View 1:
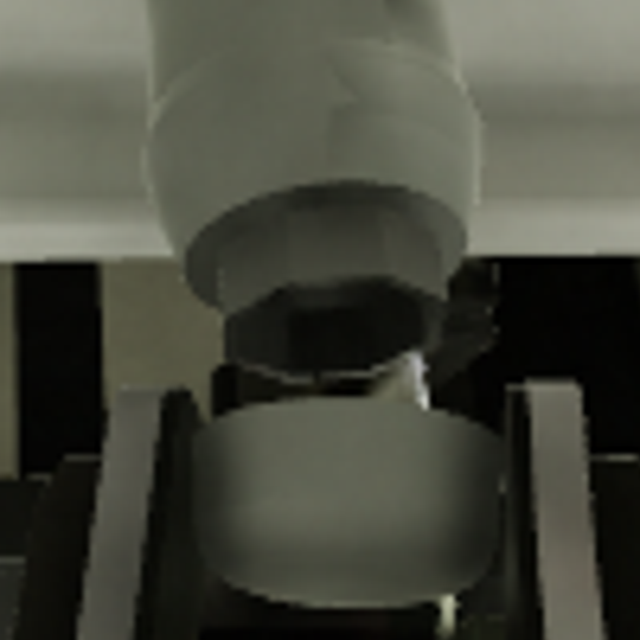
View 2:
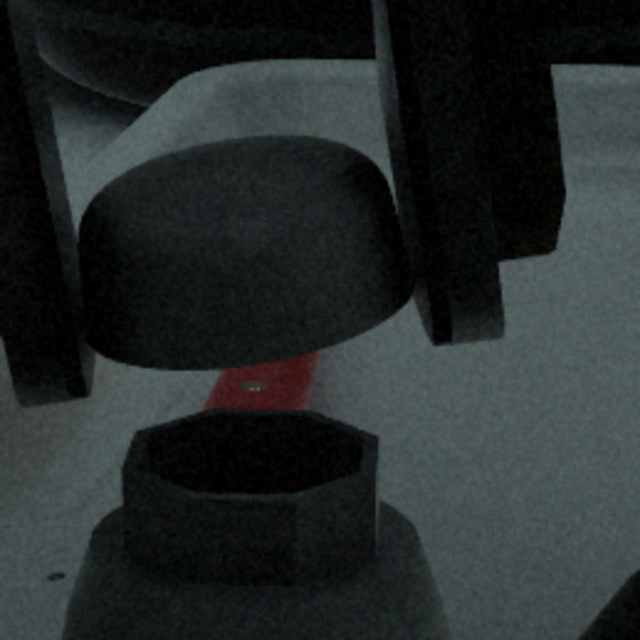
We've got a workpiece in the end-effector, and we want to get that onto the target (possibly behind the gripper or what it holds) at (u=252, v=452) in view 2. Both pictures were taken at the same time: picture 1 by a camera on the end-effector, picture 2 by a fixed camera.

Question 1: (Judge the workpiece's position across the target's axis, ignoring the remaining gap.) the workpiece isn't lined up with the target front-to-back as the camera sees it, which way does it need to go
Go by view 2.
forward, toward the camera
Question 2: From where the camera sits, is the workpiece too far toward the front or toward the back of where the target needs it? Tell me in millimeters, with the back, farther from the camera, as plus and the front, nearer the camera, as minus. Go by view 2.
+2 mm
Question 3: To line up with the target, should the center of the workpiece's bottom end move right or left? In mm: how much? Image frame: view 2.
0 mm
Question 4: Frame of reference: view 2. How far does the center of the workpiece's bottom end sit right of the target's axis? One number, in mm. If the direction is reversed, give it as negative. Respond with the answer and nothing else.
0
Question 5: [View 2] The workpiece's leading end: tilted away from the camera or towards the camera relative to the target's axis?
Away
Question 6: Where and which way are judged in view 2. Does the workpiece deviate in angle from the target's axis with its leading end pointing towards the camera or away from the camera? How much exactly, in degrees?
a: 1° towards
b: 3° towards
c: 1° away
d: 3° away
d
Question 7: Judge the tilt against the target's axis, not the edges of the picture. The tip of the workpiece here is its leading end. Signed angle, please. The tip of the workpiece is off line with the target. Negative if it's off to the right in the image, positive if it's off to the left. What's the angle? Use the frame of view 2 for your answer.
-8°
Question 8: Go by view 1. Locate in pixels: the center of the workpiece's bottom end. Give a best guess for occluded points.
(348, 453)
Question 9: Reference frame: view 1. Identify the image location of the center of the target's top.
(335, 332)
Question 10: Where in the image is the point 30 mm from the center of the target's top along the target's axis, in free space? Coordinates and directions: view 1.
(370, 618)
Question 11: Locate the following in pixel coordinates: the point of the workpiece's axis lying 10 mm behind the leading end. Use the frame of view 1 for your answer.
(346, 555)
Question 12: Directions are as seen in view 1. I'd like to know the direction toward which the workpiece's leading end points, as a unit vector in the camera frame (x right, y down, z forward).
[0.03, -0.87, 0.48]
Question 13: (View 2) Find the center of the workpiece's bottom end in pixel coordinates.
(247, 301)
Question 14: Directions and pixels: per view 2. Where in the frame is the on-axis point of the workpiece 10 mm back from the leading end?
(230, 200)
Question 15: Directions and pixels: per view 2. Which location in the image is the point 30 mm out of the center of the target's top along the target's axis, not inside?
(247, 140)
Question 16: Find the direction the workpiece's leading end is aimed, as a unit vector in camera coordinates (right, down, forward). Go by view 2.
[0.18, 0.92, 0.34]
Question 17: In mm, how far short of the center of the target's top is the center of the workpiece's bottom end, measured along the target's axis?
14 mm
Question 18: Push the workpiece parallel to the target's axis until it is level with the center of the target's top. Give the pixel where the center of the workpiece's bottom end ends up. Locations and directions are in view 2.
(250, 445)
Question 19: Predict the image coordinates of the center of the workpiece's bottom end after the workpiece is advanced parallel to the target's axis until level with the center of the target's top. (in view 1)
(332, 325)
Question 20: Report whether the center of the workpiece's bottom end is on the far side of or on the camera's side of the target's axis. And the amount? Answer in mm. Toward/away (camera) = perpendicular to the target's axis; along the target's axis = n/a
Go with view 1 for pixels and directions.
Camera's side, 2 mm
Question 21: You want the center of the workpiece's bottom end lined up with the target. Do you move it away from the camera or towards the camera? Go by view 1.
Away
